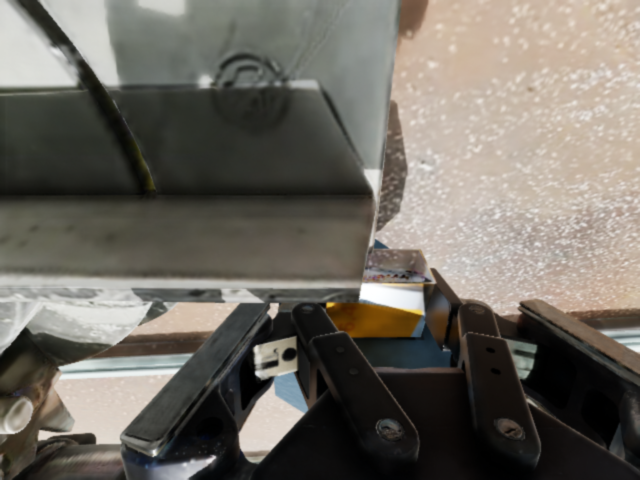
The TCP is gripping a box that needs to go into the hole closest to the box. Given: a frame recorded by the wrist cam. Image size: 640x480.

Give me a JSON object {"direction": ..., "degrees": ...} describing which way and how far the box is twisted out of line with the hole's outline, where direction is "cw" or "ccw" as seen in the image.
{"direction": "ccw", "degrees": 2}
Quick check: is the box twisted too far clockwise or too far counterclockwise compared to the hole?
counterclockwise
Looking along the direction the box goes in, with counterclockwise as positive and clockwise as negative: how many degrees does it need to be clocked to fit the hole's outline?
-2°
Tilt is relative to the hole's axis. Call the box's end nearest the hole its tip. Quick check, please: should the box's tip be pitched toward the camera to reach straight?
No
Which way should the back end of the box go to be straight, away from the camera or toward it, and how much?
Toward the camera, 3 degrees.
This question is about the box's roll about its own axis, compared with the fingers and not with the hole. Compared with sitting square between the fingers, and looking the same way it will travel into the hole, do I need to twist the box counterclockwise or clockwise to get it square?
clockwise
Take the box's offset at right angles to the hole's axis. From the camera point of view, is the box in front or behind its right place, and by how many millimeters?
In front, 2.6 mm
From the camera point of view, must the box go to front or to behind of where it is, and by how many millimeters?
To behind, 2.6 mm
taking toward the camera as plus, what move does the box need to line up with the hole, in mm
-2.6 mm
